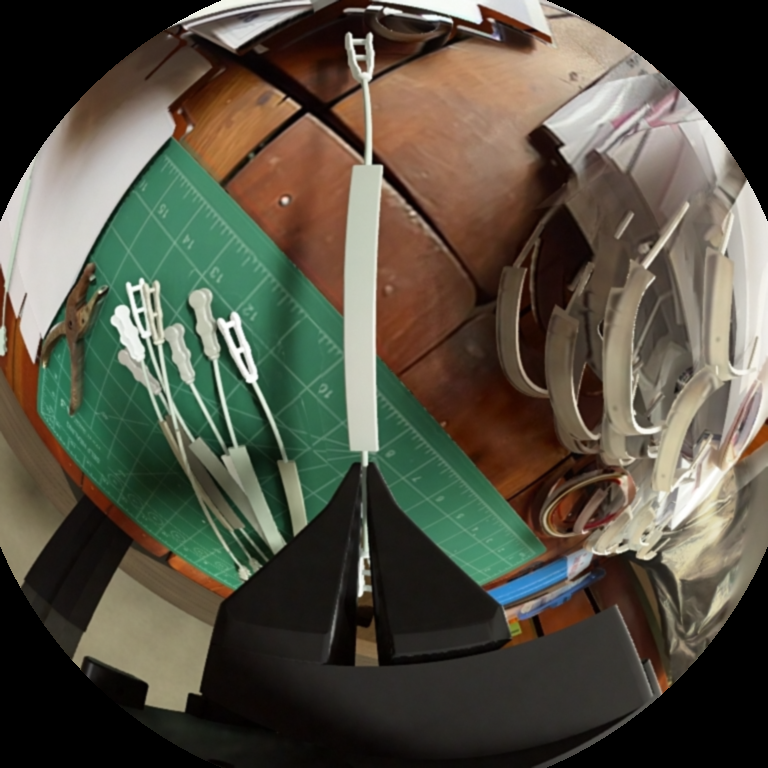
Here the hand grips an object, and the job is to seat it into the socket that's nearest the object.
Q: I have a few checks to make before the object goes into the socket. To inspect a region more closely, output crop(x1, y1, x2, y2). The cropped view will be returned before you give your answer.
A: crop(320, 550, 420, 650)
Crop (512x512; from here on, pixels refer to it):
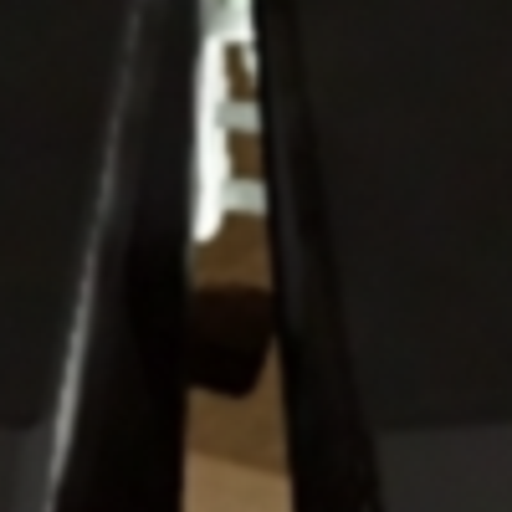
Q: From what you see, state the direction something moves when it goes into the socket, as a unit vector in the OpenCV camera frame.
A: [0.01, 0.91, 0.41]
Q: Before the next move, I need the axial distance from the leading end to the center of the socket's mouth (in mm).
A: 17 mm
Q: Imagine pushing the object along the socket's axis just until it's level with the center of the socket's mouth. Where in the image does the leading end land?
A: [260, 280]
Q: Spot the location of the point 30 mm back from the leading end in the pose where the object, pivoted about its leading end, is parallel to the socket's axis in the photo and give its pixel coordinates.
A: [234, 79]
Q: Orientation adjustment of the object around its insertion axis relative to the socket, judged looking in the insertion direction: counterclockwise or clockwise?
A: clockwise
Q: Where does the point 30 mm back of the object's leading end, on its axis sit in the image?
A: [231, 23]
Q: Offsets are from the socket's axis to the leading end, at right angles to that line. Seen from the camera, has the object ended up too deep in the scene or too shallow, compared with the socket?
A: Too deep
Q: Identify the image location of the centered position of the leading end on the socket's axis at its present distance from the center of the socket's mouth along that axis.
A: [197, 277]
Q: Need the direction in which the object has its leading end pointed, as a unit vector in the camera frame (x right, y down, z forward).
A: [0.03, 0.98, 0.22]
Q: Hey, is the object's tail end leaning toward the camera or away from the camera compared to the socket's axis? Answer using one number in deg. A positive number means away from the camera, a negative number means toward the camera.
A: 12
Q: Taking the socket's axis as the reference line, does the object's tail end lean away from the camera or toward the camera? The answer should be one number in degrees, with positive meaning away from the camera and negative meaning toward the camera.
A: 12
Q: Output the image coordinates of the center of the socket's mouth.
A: [210, 332]
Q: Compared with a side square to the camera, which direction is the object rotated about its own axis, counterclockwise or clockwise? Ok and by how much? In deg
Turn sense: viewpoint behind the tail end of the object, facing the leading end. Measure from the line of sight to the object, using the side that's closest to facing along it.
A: Clockwise, 16°
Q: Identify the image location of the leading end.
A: [252, 221]
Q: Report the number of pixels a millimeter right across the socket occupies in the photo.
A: 9.8
